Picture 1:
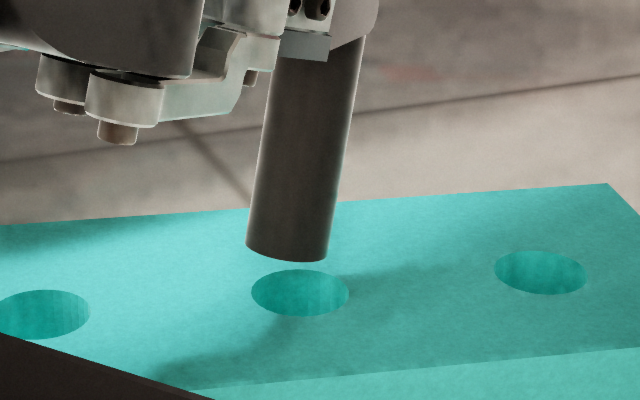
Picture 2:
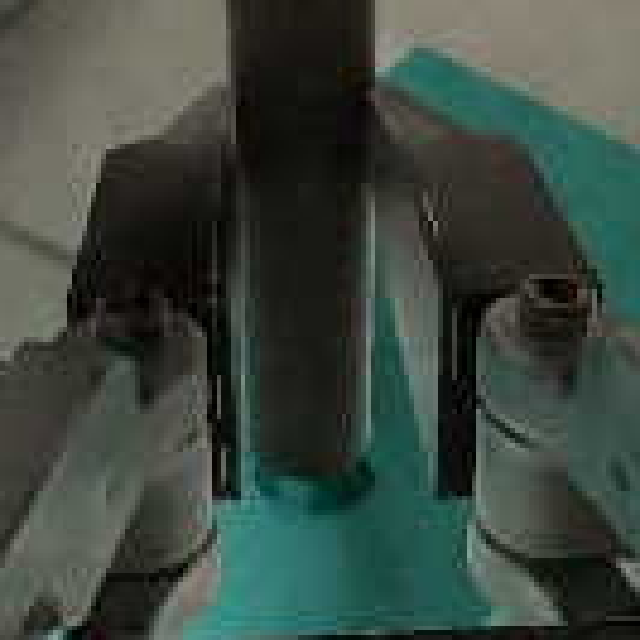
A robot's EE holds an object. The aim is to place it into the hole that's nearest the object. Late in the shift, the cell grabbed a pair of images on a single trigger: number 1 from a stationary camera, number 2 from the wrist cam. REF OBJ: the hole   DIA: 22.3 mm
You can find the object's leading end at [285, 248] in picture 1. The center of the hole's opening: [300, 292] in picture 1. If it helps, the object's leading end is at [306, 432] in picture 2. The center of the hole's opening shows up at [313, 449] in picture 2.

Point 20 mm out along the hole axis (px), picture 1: [301, 213]
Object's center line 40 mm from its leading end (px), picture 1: [315, 73]
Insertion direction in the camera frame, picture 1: [-0.03, 0.91, 0.42]
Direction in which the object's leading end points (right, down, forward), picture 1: [-0.16, 0.95, 0.25]
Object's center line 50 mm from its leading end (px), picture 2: [302, 152]
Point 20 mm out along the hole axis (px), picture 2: [312, 379]
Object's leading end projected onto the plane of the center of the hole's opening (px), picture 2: [307, 474]
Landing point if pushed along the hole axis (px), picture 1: [284, 297]
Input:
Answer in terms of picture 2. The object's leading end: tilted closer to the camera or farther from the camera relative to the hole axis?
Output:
Closer
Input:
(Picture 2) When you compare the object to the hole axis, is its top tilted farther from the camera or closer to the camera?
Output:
Farther
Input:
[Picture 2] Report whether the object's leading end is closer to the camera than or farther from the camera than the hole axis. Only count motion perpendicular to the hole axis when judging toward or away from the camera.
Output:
Closer
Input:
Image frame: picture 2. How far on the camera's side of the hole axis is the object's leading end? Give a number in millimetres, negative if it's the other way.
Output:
4.4
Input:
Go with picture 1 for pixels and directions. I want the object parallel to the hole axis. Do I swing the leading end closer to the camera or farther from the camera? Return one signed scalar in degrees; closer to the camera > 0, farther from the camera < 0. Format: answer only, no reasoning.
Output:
-10
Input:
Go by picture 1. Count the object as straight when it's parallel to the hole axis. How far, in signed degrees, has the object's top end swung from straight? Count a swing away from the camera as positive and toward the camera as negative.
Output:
+10°
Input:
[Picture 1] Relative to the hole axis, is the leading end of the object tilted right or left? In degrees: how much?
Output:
Left, 8°
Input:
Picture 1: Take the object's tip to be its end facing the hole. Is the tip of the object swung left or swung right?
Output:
It's swung left.
